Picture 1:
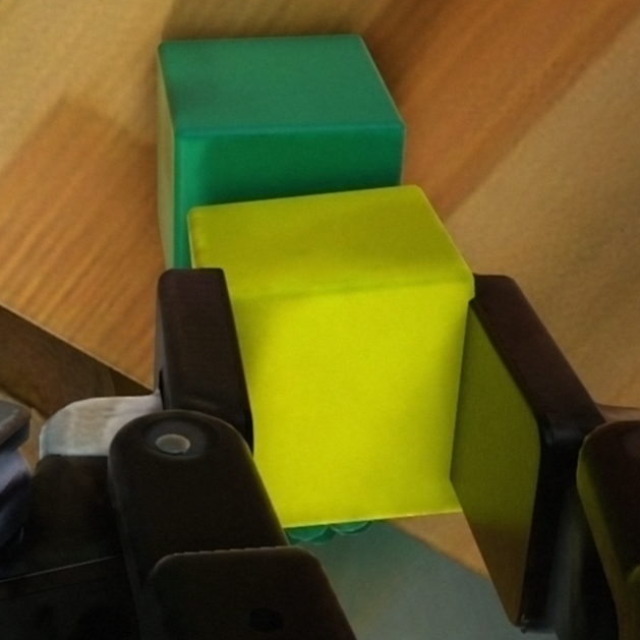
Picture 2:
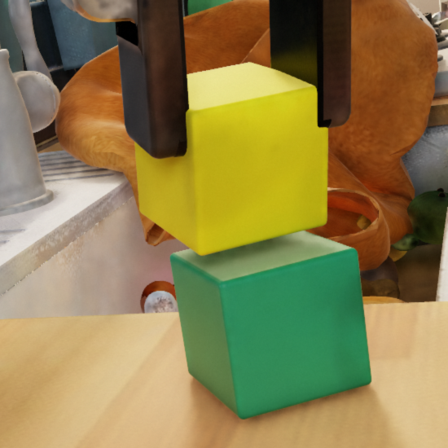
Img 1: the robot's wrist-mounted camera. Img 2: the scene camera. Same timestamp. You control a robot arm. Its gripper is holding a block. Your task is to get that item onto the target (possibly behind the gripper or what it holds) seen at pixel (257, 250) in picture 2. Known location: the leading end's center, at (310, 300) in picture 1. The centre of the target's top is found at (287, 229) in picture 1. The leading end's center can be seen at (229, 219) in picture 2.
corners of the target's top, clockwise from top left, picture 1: (176, 133), (407, 125), (390, 317), (175, 326)
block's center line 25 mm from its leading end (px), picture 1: (340, 391)
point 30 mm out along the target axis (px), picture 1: (329, 367)
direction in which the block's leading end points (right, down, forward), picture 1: [0.01, -0.31, 0.95]
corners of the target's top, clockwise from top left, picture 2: (168, 253), (288, 223), (358, 247), (220, 283)
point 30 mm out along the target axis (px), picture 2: (237, 107)
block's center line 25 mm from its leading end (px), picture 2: (225, 104)
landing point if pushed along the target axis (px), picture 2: (233, 246)
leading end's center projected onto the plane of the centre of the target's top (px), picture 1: (302, 274)

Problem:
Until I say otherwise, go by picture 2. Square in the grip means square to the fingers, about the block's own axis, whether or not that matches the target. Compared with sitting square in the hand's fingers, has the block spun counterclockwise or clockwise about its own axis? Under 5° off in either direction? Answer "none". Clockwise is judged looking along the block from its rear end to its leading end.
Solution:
counterclockwise

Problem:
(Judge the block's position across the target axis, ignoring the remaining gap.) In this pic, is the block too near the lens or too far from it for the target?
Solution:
Too far

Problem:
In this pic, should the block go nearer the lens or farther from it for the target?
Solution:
Nearer

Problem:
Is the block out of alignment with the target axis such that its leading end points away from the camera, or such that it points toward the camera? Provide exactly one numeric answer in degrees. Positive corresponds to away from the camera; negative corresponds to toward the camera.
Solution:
8

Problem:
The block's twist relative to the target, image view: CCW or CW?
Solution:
CCW

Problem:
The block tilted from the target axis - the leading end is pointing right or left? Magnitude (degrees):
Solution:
left, 6°

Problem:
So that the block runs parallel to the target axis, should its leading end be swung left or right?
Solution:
right
